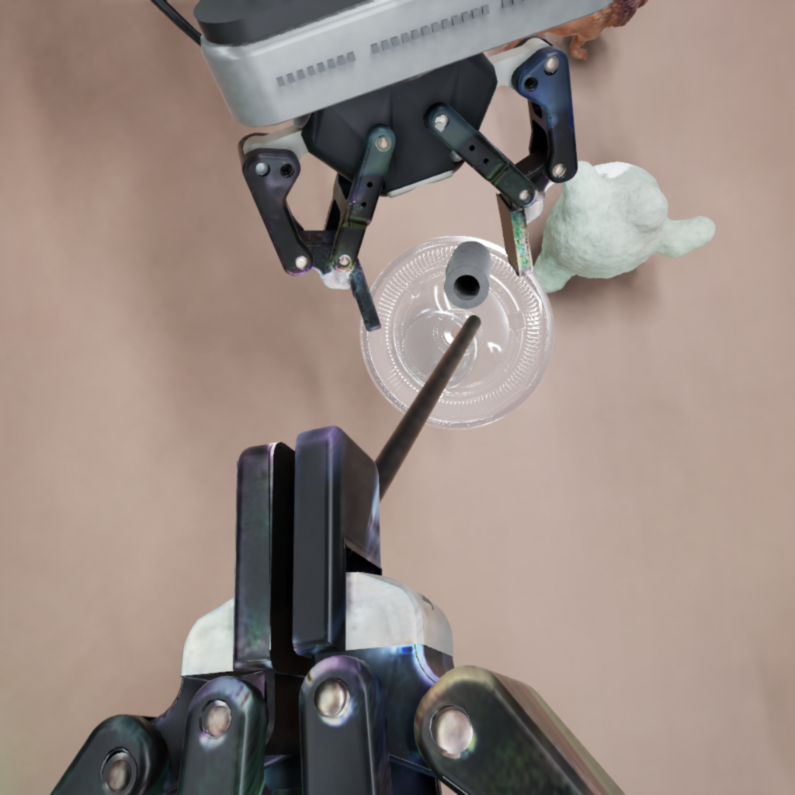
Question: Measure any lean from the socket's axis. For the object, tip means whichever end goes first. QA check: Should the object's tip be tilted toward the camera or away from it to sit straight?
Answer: The tip should be tilted 4° toward the camera.
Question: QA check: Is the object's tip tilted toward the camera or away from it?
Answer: The tip is tilted 4° away from the camera.
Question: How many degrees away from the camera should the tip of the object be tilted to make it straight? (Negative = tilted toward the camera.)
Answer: -4°
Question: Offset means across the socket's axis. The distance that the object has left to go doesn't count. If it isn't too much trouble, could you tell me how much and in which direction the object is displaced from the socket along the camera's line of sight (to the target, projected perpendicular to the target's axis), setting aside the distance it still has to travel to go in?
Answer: 5.9 mm away from the camera
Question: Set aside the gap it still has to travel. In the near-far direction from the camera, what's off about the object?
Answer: It's too far from the camera.
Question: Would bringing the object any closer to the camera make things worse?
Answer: No
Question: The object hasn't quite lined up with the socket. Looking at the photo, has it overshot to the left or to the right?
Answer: It has overshot to the right.
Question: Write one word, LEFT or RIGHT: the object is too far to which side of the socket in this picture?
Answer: RIGHT
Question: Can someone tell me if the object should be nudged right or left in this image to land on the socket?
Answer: It should be nudged left.
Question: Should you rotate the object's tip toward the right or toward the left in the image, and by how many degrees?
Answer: Toward the left, 7°
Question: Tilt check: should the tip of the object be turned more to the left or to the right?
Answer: left
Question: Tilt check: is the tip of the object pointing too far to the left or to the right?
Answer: right
